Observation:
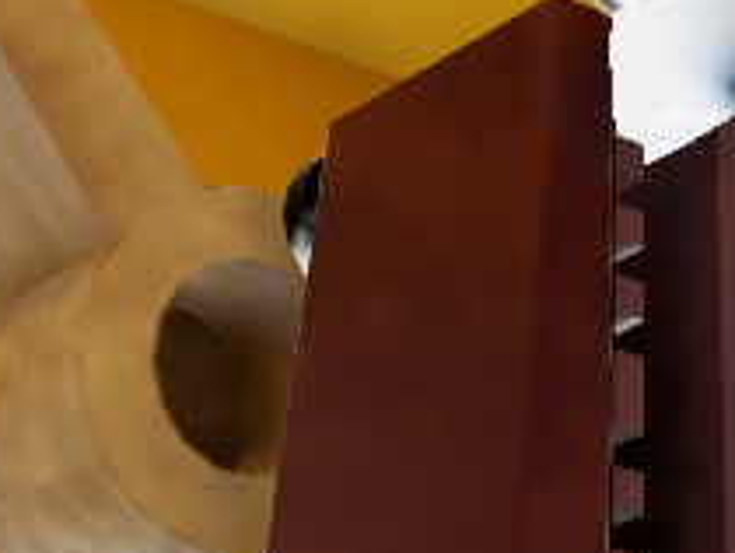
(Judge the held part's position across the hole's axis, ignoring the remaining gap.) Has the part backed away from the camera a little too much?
Yes

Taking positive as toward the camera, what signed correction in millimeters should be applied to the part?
+3.3 mm

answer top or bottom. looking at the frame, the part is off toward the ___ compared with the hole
top

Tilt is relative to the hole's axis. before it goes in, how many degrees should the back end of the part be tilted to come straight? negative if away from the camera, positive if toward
+4°
